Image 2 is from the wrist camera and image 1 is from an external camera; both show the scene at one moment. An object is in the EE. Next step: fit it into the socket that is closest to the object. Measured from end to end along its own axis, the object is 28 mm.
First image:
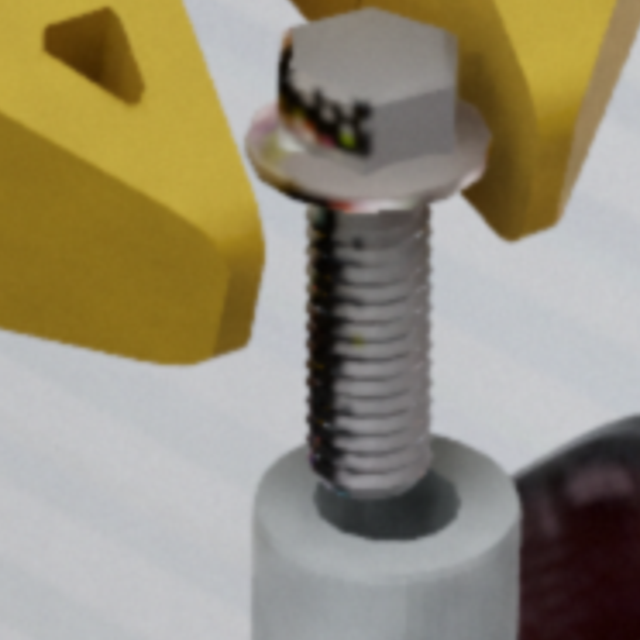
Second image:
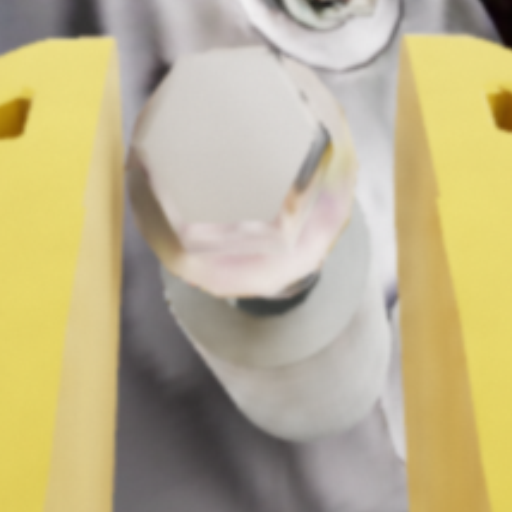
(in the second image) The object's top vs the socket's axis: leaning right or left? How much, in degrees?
right, 0.7°

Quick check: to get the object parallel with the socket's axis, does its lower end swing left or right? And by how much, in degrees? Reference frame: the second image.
right, 0.7°

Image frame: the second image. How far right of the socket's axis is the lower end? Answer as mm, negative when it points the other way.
1

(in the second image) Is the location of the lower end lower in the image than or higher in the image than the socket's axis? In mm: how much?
0 mm
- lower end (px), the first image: (369, 474)
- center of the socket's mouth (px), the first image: (387, 500)
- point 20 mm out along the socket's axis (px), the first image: (393, 202)
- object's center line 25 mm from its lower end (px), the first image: (362, 89)
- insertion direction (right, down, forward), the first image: [-0.03, 0.86, 0.52]
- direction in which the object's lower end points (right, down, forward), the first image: [0.00, 0.88, 0.48]
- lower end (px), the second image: (277, 246)
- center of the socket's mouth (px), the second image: (265, 251)
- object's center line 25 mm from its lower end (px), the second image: (237, 156)
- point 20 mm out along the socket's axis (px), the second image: (229, 168)
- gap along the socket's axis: 2 mm
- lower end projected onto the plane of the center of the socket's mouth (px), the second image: (280, 253)
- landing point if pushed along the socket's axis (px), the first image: (369, 503)
